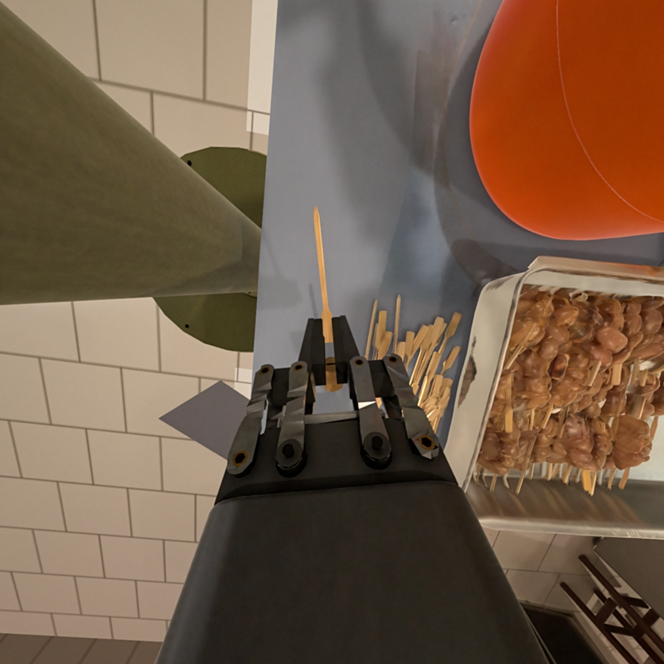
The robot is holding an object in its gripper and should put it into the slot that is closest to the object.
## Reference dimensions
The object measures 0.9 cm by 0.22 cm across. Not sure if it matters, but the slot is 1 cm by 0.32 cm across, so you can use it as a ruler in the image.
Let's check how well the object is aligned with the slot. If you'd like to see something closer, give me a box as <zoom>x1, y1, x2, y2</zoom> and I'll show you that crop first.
<zoom>290, 280, 390, 380</zoom>
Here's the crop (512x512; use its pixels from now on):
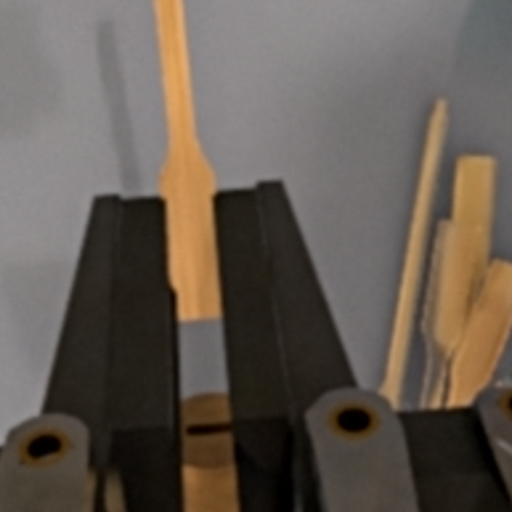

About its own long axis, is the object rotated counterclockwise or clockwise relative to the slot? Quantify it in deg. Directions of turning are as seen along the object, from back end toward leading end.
1° clockwise

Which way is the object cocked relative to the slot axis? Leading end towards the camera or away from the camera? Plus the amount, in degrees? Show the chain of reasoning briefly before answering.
If it were straight, the object would be seen about 54° from end-on
It's seen about 54° from end-on
Its back end leans 54 - 54 = 0°
Answer: 0°

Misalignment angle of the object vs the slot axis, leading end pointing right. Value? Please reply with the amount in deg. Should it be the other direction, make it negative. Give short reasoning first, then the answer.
Leading end at [200, 315]
50 mm back along its center line: [173, 49]
If it were straight, that would be at [176, 50]
The difference has a component of 2.2 px left
At about 6.57 px/mm, that's 2.2 / 6.57 = 0.3 mm
Its back end leans asin(0.3 / 50) = 0° that way
Answer: 0

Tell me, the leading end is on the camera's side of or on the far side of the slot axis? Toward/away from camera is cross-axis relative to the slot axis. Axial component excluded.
Camera's side
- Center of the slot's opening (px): [211, 428]
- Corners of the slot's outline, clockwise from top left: [185, 425], [236, 421], [237, 432], [186, 436]
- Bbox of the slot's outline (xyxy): [185, 421, 237, 436]
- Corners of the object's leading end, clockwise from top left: [175, 313], [225, 309], [226, 317], [175, 320]
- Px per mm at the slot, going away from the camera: 3.5
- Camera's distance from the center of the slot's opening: 20.3 cm
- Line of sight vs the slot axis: 48°
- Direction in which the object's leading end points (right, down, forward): [0.08, 0.83, 0.55]
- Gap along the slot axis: 29.0 mm
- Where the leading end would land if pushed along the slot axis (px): [212, 435]
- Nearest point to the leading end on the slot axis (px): [199, 309]
